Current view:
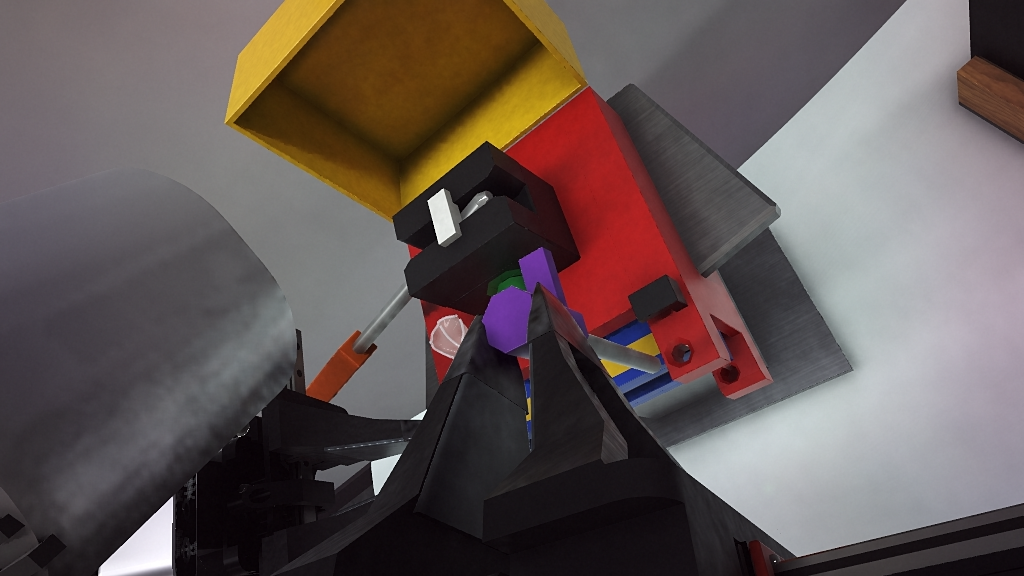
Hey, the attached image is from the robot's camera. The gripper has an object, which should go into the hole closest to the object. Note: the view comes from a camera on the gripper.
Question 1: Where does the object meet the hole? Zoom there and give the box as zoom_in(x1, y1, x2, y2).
zoom_in(610, 320, 730, 440)
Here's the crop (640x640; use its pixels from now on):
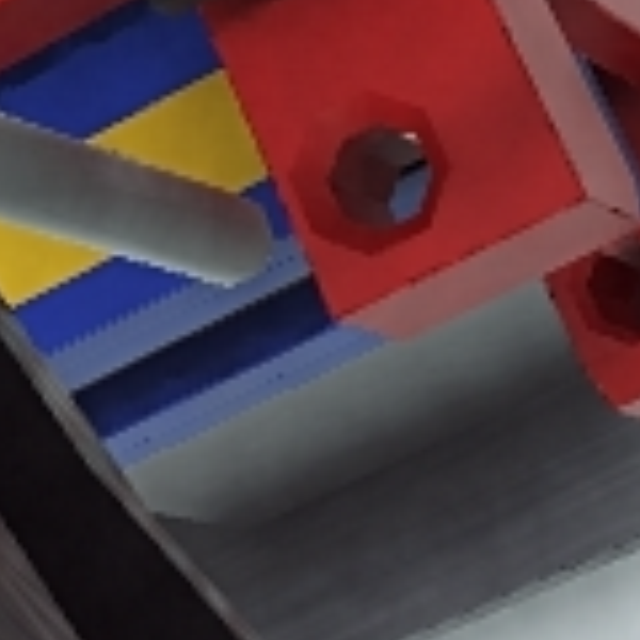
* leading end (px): (258, 248)
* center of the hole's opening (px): (368, 172)
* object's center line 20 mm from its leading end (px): (137, 210)
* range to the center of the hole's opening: 24.4 cm
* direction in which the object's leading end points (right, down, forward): [0.58, 0.23, 0.78]
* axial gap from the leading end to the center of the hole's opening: 13.2 mm
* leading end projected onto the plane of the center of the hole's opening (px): (334, 274)
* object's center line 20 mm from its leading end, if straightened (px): (131, 204)
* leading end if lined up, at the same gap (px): (295, 141)

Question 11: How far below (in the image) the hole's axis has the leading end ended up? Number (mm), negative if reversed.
7.8

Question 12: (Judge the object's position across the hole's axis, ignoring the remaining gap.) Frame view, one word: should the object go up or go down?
up

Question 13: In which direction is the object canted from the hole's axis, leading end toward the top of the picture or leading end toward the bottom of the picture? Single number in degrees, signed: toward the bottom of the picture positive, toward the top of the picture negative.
-1

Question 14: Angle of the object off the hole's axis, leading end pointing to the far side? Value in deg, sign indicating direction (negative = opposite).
2

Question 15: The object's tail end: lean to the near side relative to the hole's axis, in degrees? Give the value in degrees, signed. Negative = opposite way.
2
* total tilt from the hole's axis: 2°
